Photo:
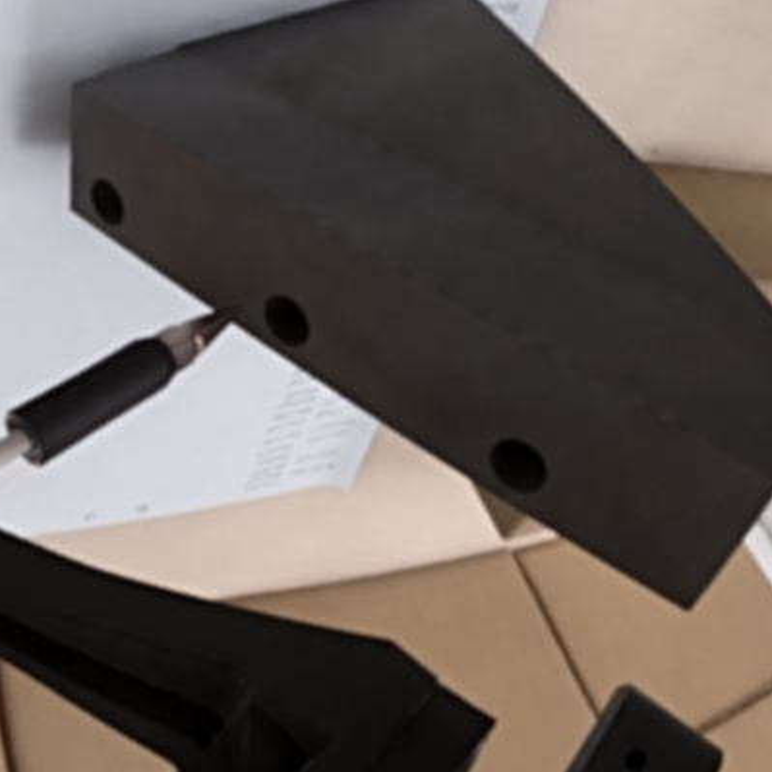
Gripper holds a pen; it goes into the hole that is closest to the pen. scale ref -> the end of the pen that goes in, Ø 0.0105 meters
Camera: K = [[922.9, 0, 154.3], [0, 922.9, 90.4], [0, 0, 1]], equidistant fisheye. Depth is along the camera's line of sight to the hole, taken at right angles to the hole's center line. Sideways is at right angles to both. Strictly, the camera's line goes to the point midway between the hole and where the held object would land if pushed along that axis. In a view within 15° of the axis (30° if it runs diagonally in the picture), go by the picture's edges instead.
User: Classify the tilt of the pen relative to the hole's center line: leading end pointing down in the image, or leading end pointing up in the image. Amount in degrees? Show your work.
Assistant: Leading end at (241, 306)
50 mm back along its center line: (38, 431)
If it were straight, that would be at (34, 427)
The difference has a component of 5.9 px down in the image
At about 6.06 px/mm, that's 5.9 / 6.06 = 1.0 mm
Its back end leans asin(1.0 / 50) = 1° that way, so its leading end points up in the image
So: Up, 1°

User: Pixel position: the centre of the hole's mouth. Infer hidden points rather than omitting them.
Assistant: (286, 321)

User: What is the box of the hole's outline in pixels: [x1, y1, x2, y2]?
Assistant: [264, 294, 309, 347]

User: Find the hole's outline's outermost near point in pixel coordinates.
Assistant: (303, 310)

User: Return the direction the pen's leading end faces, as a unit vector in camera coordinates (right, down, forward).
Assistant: [0.72, -0.28, 0.64]

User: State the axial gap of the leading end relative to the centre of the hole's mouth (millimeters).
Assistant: 7.2 mm

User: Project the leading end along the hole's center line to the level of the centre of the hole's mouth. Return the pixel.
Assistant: (265, 291)
